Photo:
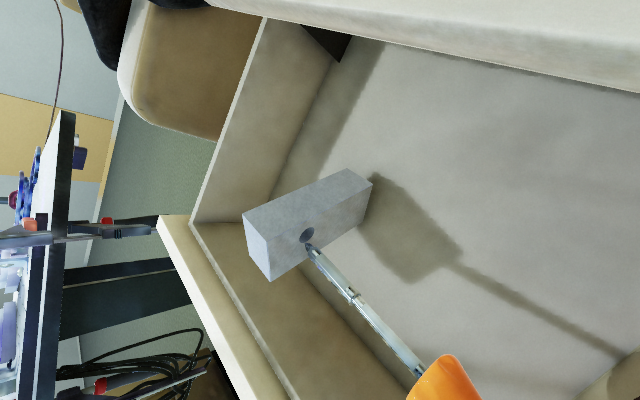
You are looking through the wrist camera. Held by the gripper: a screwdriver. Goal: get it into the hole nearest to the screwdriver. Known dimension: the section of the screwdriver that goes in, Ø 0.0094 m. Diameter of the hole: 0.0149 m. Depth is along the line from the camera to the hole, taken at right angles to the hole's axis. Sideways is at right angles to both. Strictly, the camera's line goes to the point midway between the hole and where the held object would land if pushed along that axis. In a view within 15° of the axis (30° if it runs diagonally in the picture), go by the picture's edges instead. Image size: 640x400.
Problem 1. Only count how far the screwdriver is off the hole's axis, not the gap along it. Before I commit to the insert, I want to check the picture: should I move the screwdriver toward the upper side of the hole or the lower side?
Move it toward the upper side in the picture.
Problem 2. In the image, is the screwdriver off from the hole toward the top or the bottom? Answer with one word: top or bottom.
bottom
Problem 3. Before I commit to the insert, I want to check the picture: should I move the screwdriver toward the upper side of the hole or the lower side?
Move it toward the upper side in the picture.
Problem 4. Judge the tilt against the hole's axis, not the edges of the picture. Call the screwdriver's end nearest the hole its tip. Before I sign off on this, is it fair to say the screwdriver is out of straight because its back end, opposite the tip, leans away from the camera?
No
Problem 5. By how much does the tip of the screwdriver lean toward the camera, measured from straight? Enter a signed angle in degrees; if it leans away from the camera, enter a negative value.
-12°
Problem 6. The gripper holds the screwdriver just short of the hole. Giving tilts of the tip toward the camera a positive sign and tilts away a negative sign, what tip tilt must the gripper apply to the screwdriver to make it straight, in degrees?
+12°
